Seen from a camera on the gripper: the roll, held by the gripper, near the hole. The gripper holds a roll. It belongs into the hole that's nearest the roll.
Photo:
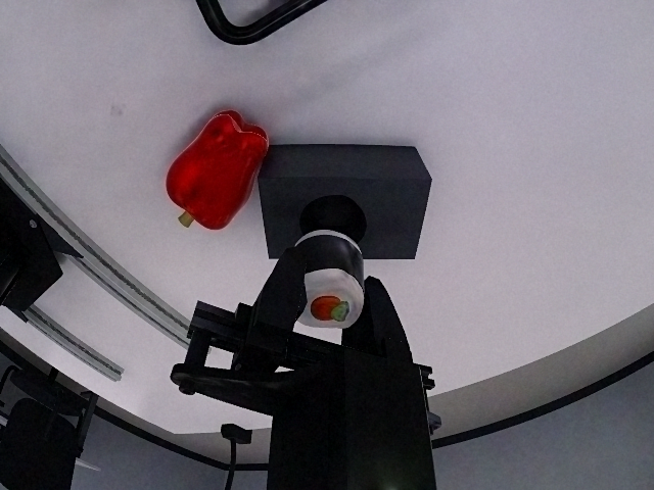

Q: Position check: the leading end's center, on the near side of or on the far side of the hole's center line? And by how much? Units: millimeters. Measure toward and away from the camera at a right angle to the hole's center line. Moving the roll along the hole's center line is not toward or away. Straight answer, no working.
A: Near side, 2 mm
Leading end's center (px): (327, 255)
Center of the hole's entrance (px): (334, 224)
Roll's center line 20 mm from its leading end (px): (327, 286)
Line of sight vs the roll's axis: 42.7°
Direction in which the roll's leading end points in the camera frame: [0.01, -0.65, 0.76]
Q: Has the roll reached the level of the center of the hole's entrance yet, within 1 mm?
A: No
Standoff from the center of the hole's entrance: 27 mm
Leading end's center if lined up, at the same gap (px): (335, 257)
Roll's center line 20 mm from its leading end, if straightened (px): (327, 286)
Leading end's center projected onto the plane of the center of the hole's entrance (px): (327, 222)
